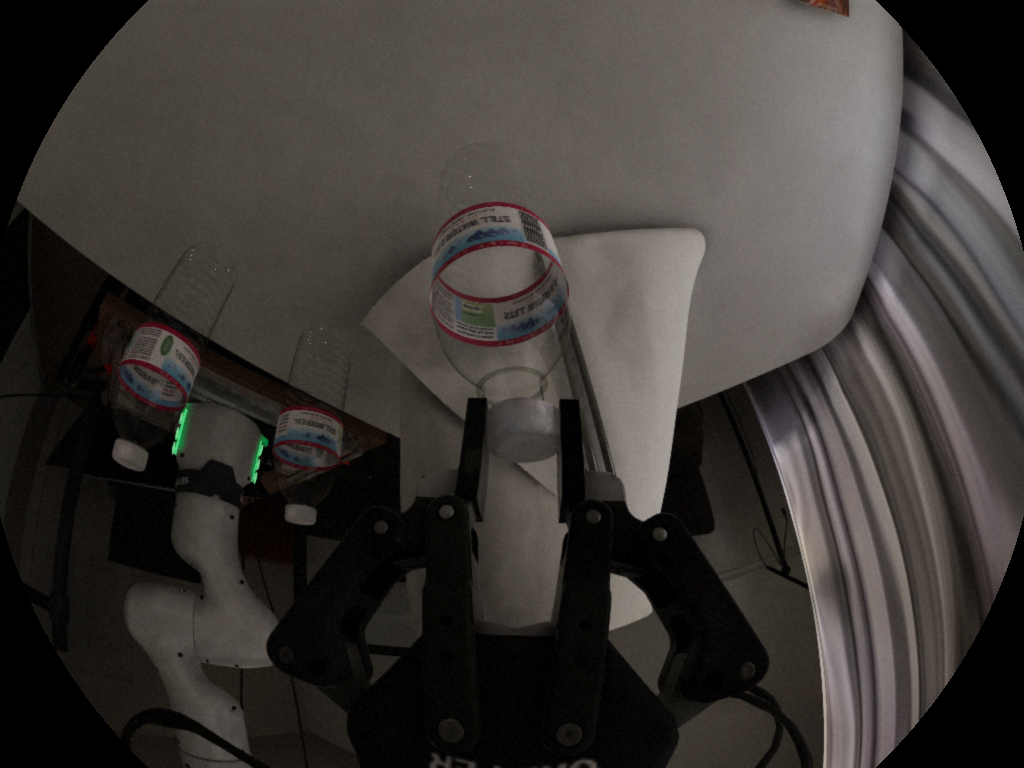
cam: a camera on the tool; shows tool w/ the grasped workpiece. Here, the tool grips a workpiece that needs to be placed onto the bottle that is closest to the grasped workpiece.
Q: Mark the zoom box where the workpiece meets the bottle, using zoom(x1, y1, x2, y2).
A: zoom(460, 340, 600, 480)
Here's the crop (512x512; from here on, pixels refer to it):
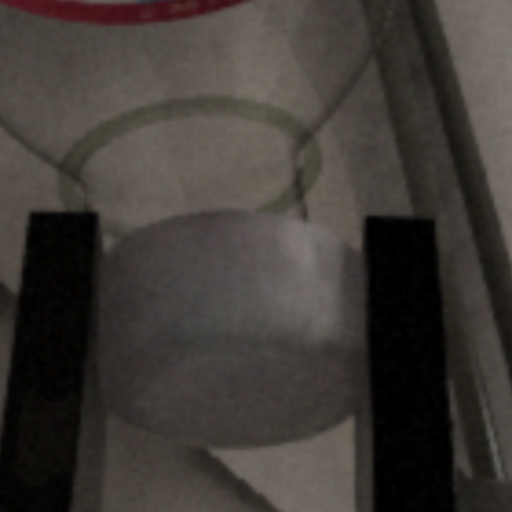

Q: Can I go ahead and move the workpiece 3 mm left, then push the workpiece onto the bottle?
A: No. Swing the workpiece's back end 7.9° right and 5.6° to the far side, pivoting on its leading end. Then make that move, and slide it straight on.

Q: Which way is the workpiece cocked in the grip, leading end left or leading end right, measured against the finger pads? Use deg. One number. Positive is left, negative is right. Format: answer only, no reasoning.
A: +1.0
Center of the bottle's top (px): [202, 266]
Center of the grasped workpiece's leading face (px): [232, 289]
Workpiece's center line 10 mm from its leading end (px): [231, 377]
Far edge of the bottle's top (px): [210, 314]
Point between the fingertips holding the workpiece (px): [234, 280]
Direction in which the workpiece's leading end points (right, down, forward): [0.03, -0.80, 0.61]
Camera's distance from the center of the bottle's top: 13.4 cm
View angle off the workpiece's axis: 58.2°
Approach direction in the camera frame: [-0.12, -0.84, 0.53]
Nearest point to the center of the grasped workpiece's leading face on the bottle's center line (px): [206, 289]
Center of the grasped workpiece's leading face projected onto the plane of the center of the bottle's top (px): [229, 266]
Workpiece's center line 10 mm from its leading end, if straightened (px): [246, 380]
